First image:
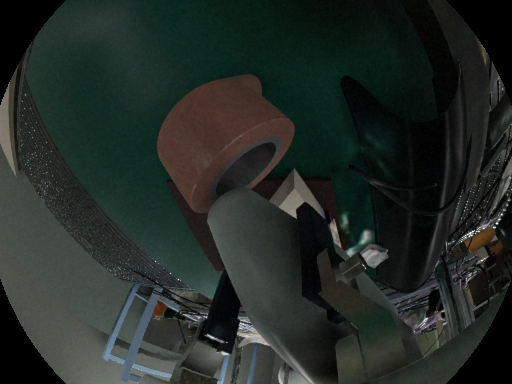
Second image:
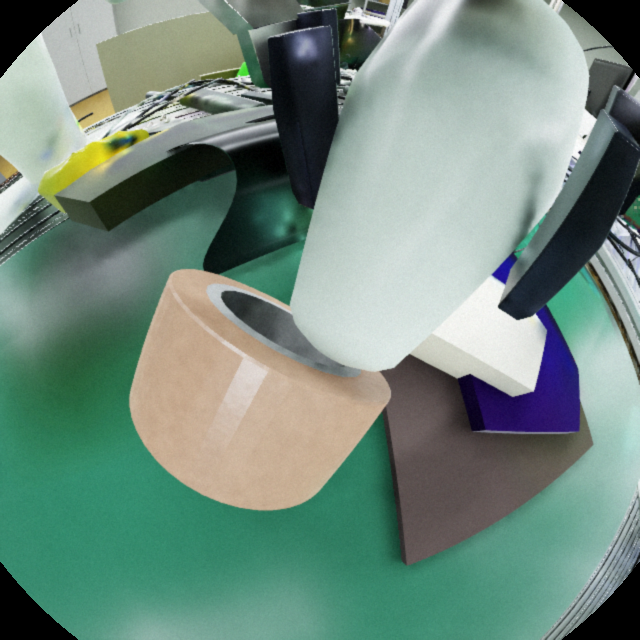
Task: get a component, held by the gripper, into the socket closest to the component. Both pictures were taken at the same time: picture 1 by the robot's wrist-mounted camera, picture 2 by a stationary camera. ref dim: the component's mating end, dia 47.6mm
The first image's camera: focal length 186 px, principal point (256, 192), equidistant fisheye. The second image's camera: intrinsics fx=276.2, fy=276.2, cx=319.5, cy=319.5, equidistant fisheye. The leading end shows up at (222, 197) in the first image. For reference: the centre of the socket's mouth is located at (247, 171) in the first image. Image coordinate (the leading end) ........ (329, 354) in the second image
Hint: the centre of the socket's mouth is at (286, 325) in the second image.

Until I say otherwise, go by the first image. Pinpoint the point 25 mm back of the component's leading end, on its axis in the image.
(246, 228)

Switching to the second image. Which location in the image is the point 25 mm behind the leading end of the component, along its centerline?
(375, 278)

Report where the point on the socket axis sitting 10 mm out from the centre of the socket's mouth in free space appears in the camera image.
(300, 300)

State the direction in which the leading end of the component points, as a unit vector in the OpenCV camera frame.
[-0.51, 0.85, 0.15]

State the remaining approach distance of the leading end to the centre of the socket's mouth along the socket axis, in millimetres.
2.6 mm

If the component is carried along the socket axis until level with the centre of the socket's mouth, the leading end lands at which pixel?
(324, 361)

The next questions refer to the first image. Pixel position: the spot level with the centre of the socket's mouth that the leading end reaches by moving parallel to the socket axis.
(220, 194)

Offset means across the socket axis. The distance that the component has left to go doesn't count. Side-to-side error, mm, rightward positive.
-22.7 mm

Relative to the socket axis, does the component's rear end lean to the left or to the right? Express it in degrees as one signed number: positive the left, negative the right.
1

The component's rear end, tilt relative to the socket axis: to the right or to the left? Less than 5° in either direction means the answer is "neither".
neither
